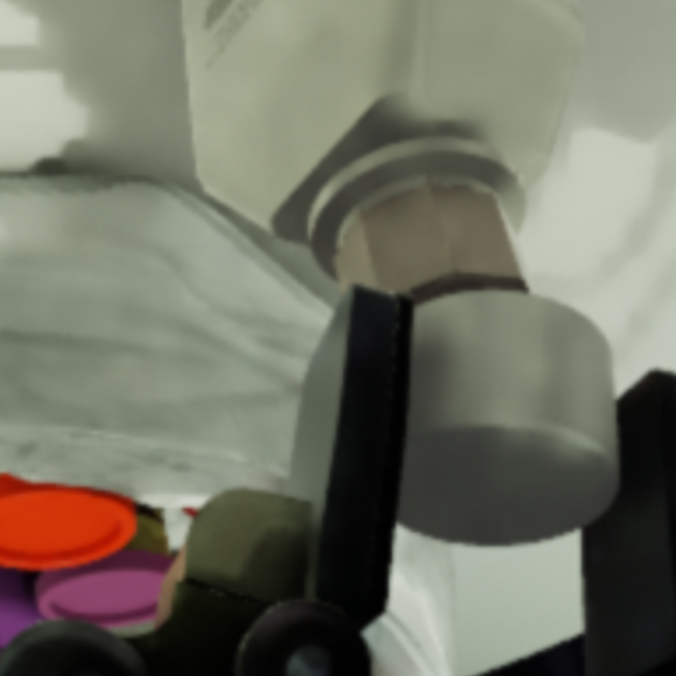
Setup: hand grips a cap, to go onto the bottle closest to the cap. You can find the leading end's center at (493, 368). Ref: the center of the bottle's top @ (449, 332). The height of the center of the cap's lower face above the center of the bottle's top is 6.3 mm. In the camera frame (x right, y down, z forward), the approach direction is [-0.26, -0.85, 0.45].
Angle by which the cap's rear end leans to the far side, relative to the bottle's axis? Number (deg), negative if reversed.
-8
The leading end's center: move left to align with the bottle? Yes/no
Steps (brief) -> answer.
Leading end at (493, 368), bottle at (449, 332)
Gap along the axis ≈ 6.3 mm
Pushed straight on, it lands at (481, 327)
Its miss has a component of 32.1 px right
Scale that way ≈ 7.8 px/mm
Offset = 32.1 / 7.8 = 4.1 mm
Answer: yes
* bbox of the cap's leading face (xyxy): [373, 290, 613, 433]
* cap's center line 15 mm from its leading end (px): (493, 471)
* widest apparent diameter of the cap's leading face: 239 px
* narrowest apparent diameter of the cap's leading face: 143 px
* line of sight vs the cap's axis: 54°
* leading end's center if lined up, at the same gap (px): (460, 373)
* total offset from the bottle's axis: 4.3 mm
